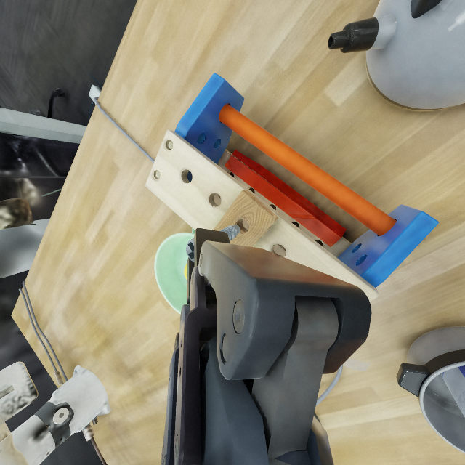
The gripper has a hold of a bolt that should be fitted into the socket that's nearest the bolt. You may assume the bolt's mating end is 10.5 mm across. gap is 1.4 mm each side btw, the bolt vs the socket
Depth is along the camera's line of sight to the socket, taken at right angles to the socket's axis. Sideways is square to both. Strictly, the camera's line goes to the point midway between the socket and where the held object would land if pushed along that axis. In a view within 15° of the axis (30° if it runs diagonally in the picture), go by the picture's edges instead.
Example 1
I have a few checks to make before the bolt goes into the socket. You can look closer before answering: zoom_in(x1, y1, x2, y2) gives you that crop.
zoom_in(200, 160, 300, 260)
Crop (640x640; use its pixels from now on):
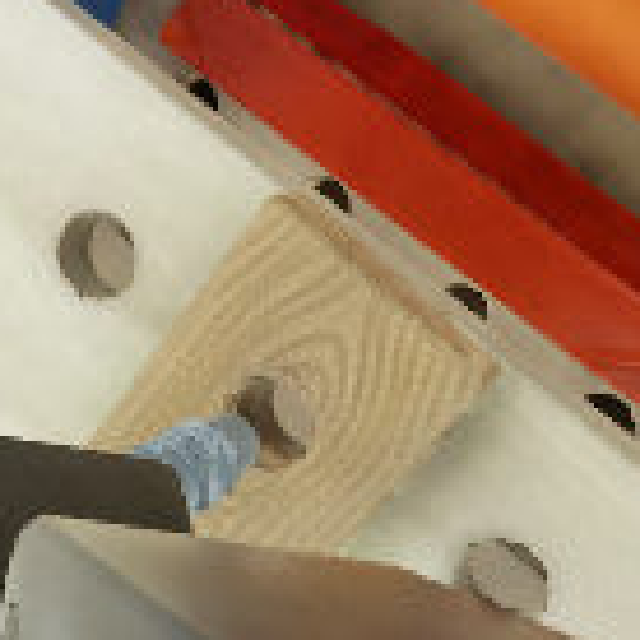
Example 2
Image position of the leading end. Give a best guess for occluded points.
(235, 441)
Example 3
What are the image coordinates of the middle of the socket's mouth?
(267, 423)
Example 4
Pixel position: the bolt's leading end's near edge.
(257, 429)
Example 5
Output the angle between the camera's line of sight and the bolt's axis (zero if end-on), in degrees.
36.9°
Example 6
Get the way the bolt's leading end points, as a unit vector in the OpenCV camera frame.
[0.53, -0.32, 0.78]
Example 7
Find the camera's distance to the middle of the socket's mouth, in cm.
19.3 cm
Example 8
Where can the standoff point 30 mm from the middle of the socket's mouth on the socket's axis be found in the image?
(178, 471)
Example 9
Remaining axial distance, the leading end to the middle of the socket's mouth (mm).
15.5 mm
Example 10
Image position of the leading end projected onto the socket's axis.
(224, 446)
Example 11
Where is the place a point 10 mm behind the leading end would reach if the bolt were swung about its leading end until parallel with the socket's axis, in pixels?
(203, 458)
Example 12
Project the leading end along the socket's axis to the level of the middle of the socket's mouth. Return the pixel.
(277, 418)
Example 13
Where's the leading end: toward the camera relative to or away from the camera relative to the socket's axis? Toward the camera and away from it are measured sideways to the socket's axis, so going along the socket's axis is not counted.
Toward
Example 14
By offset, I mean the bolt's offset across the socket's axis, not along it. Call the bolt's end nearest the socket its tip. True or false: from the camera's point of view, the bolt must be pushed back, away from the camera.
True
